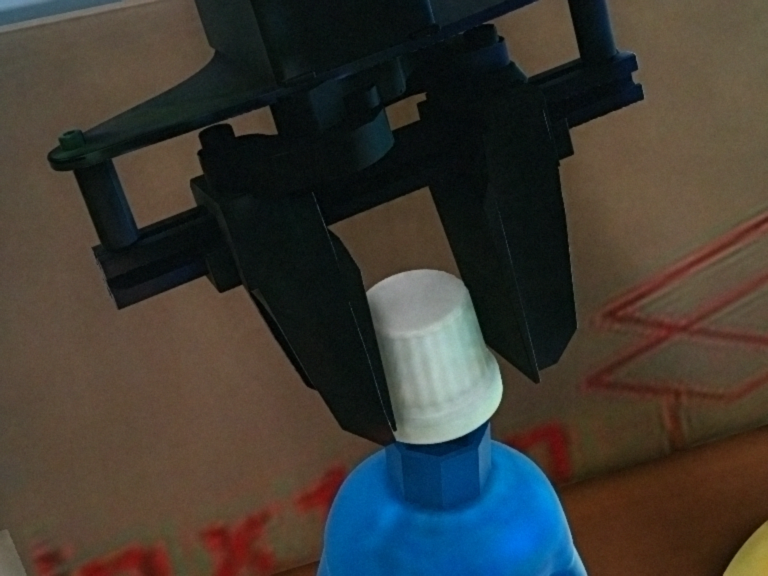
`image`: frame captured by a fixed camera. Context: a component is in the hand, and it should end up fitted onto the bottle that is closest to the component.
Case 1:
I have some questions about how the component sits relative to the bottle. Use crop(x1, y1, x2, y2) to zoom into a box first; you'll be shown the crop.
crop(330, 290, 600, 560)
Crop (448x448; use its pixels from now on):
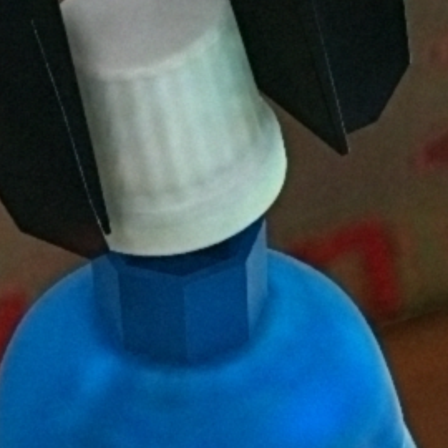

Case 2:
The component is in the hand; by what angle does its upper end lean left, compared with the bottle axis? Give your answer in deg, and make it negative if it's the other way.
8

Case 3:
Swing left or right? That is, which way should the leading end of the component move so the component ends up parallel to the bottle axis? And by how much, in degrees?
left, 8°

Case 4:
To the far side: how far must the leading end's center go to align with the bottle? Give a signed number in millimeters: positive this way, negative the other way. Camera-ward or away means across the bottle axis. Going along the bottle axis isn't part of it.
2.9

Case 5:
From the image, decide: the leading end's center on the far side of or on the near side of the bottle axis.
near side

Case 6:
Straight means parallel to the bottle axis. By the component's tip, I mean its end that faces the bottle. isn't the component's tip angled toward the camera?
yes

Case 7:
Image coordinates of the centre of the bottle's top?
(177, 224)

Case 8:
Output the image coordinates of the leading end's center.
(174, 184)

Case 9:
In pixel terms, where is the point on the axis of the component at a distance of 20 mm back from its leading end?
(141, 43)

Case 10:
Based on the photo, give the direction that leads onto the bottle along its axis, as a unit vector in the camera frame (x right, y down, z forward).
[0.07, 0.80, 0.60]

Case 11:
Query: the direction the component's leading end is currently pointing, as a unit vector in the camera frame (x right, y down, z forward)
[0.20, 0.81, 0.55]

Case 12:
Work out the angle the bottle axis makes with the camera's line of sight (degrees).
47°

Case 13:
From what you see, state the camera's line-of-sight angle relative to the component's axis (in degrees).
52°

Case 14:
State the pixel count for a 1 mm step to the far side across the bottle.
5.8

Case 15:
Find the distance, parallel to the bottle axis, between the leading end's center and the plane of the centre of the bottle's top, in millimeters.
8.8 mm

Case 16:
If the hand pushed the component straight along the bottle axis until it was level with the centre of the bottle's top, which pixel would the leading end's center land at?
(178, 241)

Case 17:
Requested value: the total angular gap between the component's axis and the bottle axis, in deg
8°

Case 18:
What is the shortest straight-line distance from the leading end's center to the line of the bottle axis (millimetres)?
2.9 mm
